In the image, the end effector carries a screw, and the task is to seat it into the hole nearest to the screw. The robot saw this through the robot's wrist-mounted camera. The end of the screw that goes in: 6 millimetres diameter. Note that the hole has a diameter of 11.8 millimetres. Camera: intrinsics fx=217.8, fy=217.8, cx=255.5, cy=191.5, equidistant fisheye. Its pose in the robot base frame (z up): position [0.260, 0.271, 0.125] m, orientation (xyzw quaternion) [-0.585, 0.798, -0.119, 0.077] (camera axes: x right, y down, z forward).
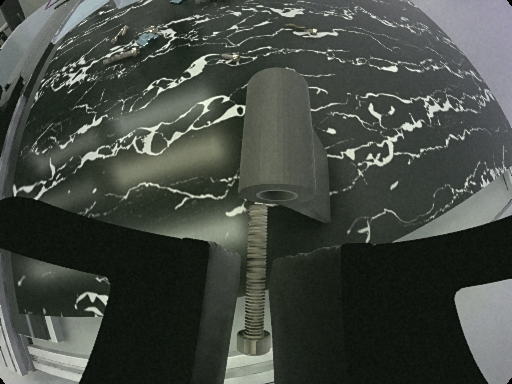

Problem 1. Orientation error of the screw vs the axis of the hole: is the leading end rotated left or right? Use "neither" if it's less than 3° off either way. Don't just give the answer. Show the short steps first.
Leading end at (258, 205)
30 mm back along its center line: (255, 302)
If it were straight, that would be at (253, 301)
The difference has a component of 1.7 px right
At about 3.34 px/mm, that's 1.7 / 3.34 = 0.5 mm
Its tail end leans asin(0.5 / 30) = 1° that way, so its leading end points left
Final answer: neither
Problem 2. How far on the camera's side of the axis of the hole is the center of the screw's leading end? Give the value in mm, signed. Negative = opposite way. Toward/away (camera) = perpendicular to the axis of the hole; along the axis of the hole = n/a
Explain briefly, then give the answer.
Leading end at (258, 205), hole at (277, 195)
Gap along the axis ≈ 4.1 mm
Pushed straight in, it lands at (258, 193)
Its miss has a component of 2.0 px closer to the camera
Scale that way ≈ 0.84 px/mm
Offset = 2.0 / 0.84 = 2.4 mm
Final answer: +2.4
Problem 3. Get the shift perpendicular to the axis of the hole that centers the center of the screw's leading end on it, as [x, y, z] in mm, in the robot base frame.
[-2.1, -5.7, -2.1]
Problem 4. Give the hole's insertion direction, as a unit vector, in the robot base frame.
[0.94, -0.35, 0.00]
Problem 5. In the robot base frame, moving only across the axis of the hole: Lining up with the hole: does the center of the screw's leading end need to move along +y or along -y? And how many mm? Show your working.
Move right ≈ 5.9 mm, along [-0.35, -0.94, 0.06]
Move farther from the camera ≈ 2.4 mm, along [-0.02, -0.06, -1.00]
y: 5.9 × -0.94 + 2.4 × -0.06 = -5.7 mm
Final answer: 5.7 mm -y
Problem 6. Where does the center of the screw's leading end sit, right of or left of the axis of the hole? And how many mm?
5.9 mm left
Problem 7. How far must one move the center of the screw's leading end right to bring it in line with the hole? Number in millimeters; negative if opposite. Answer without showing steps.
+5.9
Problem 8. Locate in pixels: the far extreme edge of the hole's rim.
(276, 200)
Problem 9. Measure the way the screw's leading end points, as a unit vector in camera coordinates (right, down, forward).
[0.03, -0.95, 0.31]
